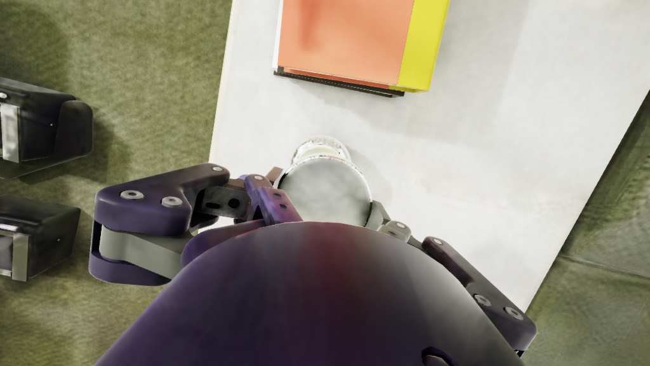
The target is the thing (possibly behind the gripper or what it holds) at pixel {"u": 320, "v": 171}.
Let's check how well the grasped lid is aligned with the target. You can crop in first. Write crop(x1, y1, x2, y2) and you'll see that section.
crop(220, 100, 420, 300)
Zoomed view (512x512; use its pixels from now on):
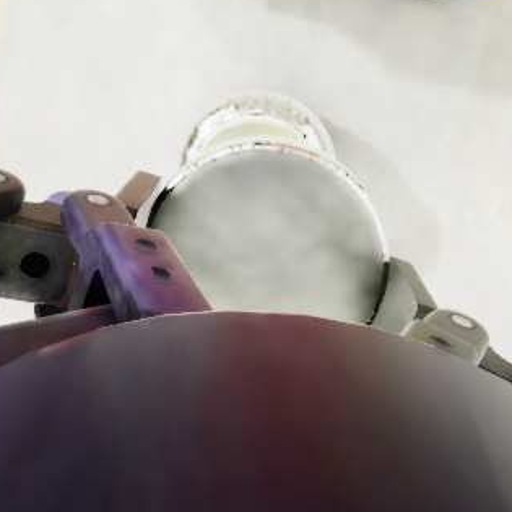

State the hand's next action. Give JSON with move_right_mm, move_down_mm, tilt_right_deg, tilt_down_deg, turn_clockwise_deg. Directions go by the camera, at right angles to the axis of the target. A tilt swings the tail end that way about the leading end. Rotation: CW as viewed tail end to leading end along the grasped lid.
{"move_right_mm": -3.6, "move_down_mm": 12.5, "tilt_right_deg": 0, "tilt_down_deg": 1, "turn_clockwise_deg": 0}
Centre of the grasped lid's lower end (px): (263, 253)
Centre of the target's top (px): (255, 183)
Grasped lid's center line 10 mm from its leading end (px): (263, 265)
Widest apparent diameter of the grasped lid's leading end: 236 px
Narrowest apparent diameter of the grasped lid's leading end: 224 px

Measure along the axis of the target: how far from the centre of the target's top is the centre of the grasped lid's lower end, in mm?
Hard to tell when looking along the axis: roughly 125 to 158 mm. A side view would settle it.
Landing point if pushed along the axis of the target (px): (263, 157)
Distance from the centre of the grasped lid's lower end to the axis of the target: 13 mm
